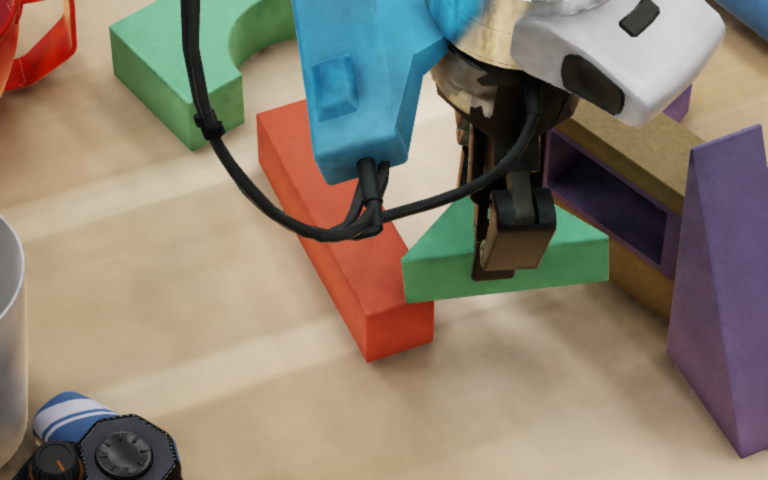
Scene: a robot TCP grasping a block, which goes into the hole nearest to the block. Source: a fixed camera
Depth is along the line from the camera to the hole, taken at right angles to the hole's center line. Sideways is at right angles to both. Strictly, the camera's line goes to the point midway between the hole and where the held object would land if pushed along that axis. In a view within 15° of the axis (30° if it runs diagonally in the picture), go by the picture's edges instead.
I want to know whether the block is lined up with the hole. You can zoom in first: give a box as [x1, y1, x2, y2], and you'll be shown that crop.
[348, 0, 768, 420]
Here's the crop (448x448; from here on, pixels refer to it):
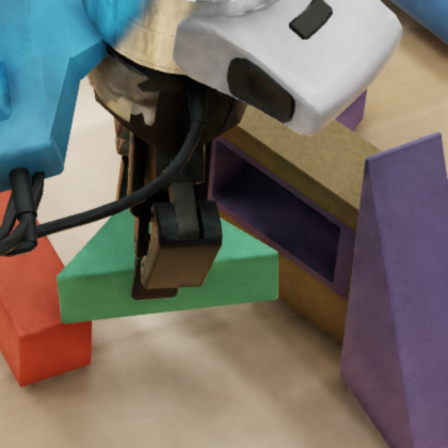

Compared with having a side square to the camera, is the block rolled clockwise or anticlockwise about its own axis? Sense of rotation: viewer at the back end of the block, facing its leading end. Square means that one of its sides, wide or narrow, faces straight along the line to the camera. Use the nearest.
Anticlockwise

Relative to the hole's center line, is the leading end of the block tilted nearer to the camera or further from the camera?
Nearer

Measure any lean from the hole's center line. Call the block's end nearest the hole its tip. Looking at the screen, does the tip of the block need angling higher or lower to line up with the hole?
Lower

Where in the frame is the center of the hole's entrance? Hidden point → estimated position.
[274, 211]

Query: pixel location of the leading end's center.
[214, 235]

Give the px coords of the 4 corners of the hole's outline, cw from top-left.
[216, 139], [340, 226], [332, 284], [211, 197]

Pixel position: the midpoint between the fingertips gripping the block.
[145, 253]

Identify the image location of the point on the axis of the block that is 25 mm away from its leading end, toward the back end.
[182, 272]

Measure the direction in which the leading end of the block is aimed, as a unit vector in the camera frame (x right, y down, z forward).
[0.62, -0.67, 0.41]

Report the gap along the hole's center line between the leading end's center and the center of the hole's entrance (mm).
35.9

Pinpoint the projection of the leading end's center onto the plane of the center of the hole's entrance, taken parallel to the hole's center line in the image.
[266, 194]

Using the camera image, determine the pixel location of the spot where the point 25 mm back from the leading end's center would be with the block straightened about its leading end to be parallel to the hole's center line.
[177, 265]
